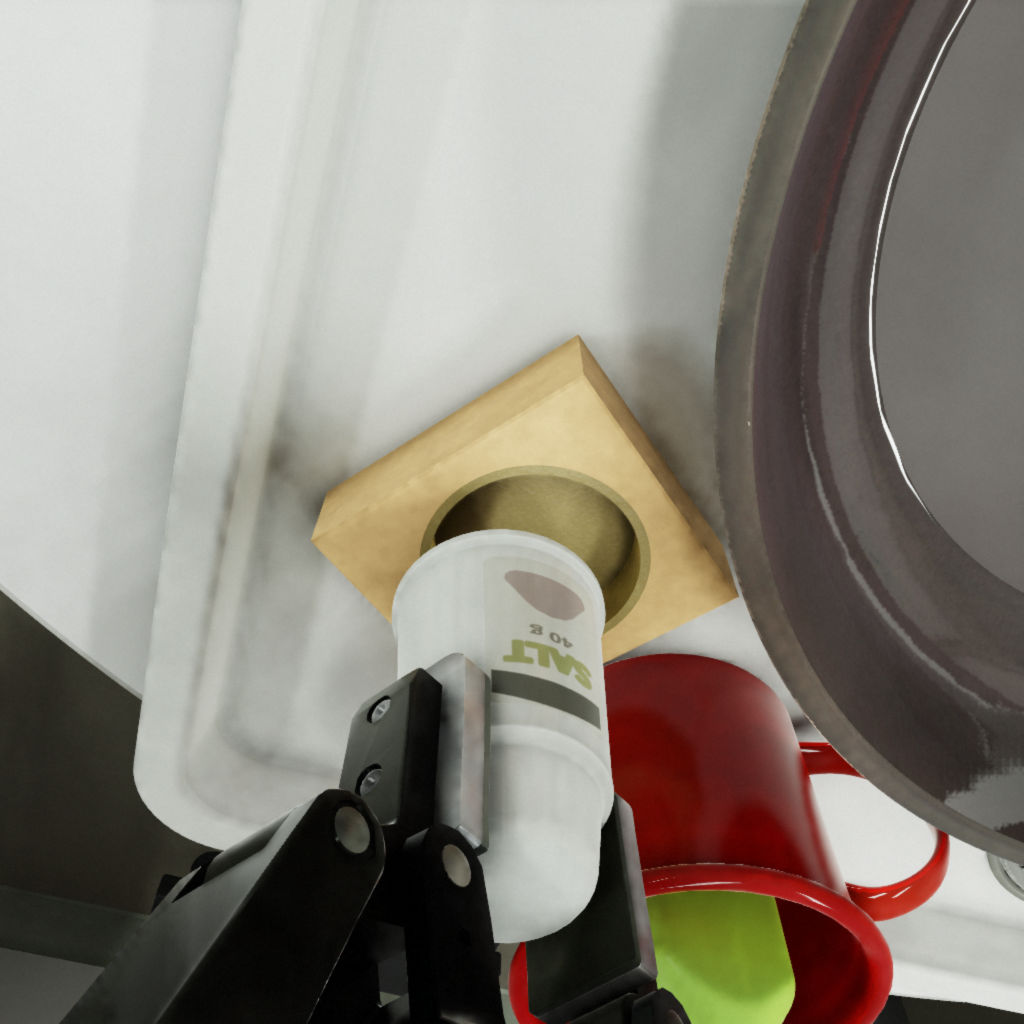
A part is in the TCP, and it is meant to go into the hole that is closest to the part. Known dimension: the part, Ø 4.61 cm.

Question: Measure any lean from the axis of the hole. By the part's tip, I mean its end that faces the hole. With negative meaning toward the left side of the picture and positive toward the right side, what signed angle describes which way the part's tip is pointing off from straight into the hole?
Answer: -2.5°
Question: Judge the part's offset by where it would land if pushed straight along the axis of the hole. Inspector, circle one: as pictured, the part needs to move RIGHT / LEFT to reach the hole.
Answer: Right
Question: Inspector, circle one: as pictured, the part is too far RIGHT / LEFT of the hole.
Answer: Left
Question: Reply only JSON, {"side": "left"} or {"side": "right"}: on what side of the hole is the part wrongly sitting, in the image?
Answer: {"side": "left"}
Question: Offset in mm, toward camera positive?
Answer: 2.1 mm
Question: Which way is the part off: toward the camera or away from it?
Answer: Toward the camera, 2.1 mm.
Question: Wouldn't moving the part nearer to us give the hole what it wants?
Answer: No
